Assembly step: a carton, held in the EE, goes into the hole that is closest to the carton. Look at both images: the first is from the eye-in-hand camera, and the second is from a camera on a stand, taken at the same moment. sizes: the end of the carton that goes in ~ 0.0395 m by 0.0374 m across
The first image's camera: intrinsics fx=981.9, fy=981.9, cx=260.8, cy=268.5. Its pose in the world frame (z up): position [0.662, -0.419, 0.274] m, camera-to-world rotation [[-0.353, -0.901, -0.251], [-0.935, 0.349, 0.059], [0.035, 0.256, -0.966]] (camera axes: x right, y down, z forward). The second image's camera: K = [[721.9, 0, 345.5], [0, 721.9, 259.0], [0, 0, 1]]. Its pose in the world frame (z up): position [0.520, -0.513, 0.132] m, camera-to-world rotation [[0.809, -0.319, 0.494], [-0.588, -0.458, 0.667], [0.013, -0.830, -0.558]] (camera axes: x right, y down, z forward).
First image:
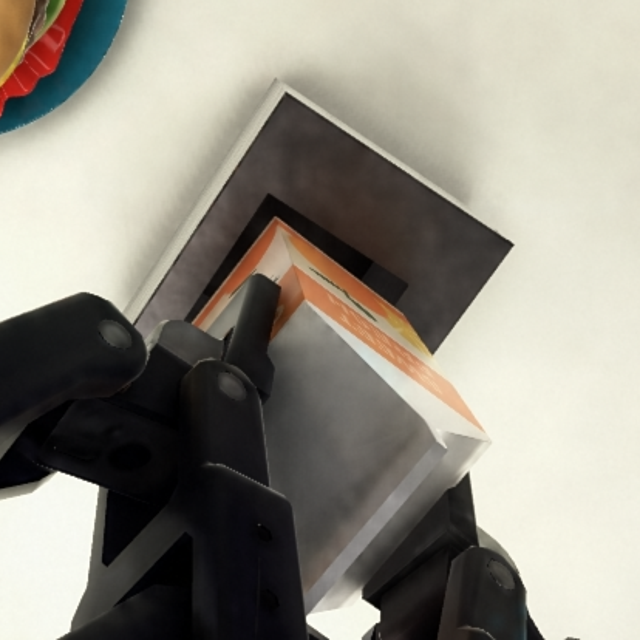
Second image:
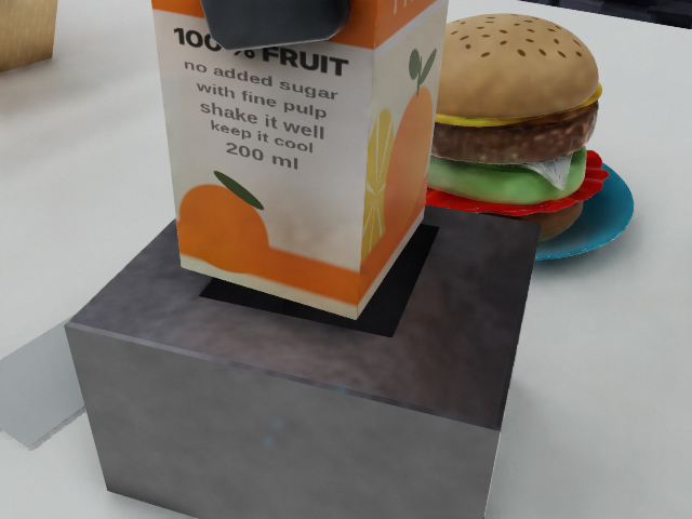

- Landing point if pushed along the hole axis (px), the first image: (290, 320)
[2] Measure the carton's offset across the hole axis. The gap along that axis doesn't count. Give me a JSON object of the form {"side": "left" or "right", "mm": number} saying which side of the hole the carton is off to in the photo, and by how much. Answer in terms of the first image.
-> {"side": "left", "mm": 1.6}
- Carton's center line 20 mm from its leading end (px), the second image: (312, 154)
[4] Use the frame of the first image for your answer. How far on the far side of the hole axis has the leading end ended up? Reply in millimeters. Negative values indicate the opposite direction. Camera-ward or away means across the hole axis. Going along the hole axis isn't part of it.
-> +3.4
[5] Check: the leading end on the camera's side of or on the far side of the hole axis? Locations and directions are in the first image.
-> Far side
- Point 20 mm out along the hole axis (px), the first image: (300, 331)
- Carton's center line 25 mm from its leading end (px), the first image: (302, 358)
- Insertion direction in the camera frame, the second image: [-0.01, 0.83, 0.56]
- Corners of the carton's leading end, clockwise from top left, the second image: (180, 266), (274, 181), (423, 218), (357, 320)
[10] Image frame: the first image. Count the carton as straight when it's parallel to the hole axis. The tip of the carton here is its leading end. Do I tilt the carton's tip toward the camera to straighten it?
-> Yes.
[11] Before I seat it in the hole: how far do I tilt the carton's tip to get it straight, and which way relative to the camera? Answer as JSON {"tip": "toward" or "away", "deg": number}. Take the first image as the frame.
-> {"tip": "toward", "deg": 1.6}
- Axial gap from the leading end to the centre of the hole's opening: 4.5 mm
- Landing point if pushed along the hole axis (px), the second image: (310, 259)
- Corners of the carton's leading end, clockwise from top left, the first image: (275, 215), (403, 314), (308, 430), (179, 337)
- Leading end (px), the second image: (309, 241)
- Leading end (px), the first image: (292, 325)
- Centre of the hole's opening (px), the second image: (328, 259)
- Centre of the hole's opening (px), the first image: (294, 305)
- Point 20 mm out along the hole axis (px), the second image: (328, 174)
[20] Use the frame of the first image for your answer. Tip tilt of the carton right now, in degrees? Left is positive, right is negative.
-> +1.6°
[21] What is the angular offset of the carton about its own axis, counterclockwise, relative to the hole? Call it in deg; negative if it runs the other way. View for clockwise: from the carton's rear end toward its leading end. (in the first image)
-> -4.6
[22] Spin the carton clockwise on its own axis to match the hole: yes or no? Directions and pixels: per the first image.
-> No
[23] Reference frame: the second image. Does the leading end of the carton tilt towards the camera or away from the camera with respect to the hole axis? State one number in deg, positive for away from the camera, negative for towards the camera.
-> +0.7
